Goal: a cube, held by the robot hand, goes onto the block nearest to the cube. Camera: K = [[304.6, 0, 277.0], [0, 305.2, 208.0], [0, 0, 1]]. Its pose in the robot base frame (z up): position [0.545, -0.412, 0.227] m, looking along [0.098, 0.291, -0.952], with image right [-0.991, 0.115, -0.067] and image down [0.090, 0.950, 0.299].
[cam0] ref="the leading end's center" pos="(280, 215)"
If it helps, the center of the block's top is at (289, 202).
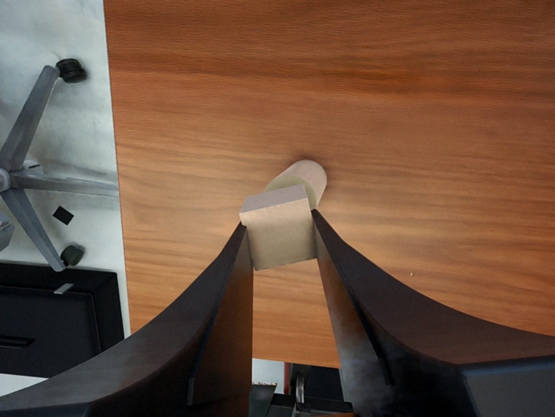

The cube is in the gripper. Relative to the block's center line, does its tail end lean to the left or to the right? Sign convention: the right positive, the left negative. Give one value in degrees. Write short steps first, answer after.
Leading end at (280, 215)
20 mm back along its center line: (280, 229)
If it were straight, that would be at (277, 229)
The difference has a component of 2.9 px to the right
At about 2.17 px/mm, that's 2.9 / 2.17 = 1.3 mm
Its tail end leans asin(1.3 / 20) = 4° that way, so its leading end points to the left
=> 4

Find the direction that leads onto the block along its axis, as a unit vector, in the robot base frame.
[0.00, 0.00, -1.00]

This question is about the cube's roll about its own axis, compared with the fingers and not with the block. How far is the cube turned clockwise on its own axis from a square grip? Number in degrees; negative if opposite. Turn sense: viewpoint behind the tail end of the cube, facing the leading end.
-6

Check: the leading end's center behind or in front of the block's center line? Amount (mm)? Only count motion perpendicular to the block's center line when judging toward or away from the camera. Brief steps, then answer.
Leading end at (280, 215), block at (289, 202)
Gap along the axis ≈ 15.3 mm
Pushed straight on, it lands at (282, 206)
Its miss has a component of 5.4 px away from the viewer
Scale that way ≈ 1.68 px/mm
Offset = 5.4 / 1.68 = 3.2 mm
=> 3.2 mm behind

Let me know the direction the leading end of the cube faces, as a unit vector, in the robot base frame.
[0.07, -0.01, -1.00]
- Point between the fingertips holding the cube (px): (277, 218)
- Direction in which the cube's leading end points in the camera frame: [0.00, -0.30, 0.95]
